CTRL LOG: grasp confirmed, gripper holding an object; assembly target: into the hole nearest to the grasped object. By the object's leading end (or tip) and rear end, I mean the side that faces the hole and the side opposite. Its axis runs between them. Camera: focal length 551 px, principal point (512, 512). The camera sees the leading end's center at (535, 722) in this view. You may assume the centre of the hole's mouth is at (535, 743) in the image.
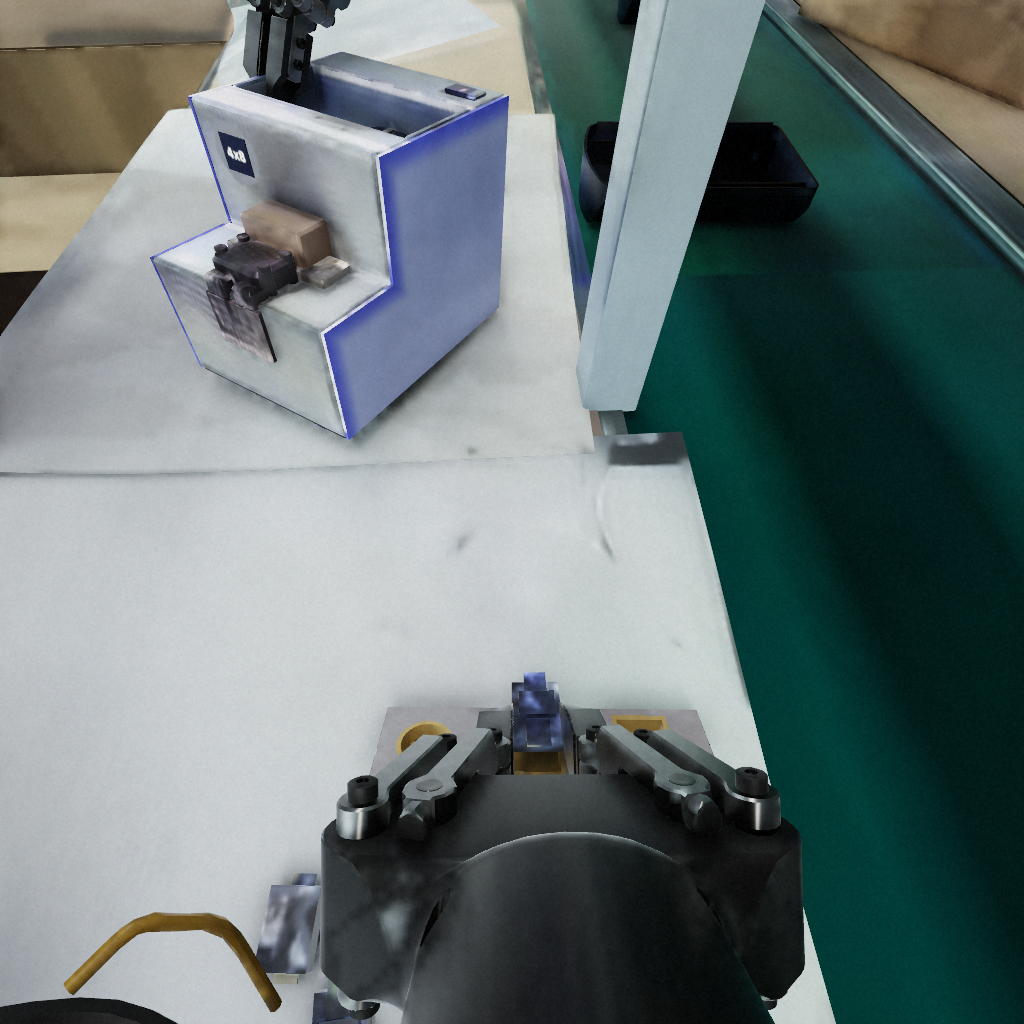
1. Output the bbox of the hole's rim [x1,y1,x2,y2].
[510, 718, 561, 771]
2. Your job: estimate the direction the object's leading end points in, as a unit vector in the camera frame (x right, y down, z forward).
[-0.01, 0.85, 0.53]
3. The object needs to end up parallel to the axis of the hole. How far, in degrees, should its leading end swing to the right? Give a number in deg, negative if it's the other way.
0.6
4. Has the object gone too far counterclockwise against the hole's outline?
Yes
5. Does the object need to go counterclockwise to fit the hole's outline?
No
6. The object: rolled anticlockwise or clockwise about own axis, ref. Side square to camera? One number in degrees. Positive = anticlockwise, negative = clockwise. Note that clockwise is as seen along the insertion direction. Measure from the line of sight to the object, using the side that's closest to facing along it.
5.8
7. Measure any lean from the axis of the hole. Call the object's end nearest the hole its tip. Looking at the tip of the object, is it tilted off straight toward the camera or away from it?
Away
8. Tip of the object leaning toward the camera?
No
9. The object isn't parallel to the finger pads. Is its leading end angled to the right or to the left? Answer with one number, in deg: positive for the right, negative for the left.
-1.5
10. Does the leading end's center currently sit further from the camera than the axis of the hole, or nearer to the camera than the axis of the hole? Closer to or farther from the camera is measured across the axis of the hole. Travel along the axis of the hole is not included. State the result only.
Nearer
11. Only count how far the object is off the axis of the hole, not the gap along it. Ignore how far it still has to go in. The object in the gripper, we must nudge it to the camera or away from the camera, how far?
Away from the camera, 2.4 mm.
